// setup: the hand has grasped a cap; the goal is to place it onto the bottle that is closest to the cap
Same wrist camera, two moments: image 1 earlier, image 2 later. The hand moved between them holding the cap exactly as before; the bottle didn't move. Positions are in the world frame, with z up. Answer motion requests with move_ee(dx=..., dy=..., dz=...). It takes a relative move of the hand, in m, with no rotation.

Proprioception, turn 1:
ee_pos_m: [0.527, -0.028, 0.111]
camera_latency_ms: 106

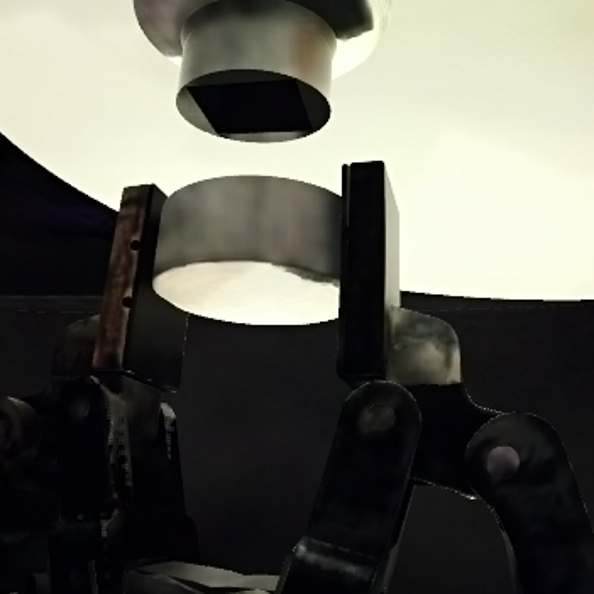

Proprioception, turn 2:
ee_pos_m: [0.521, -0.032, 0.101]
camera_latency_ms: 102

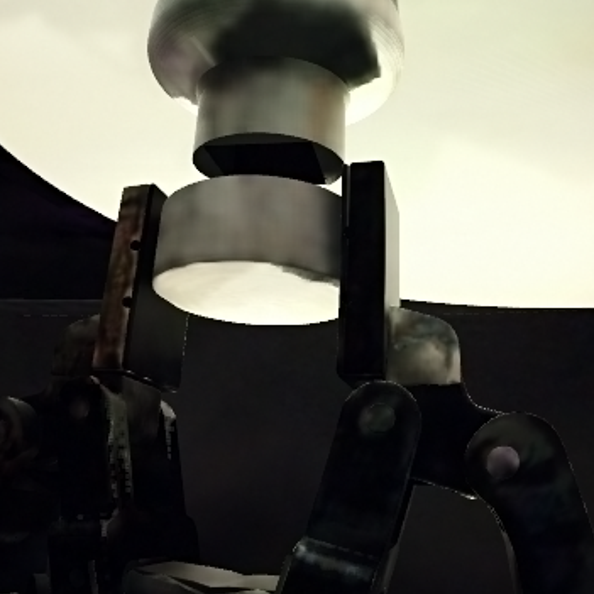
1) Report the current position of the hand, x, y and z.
[0.521, -0.032, 0.101]

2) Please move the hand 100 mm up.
move_ee(dx=0.000, dy=0.000, dz=0.100)

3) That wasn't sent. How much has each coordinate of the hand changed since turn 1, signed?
[-0.006, -0.004, -0.010]

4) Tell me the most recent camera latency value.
102 ms
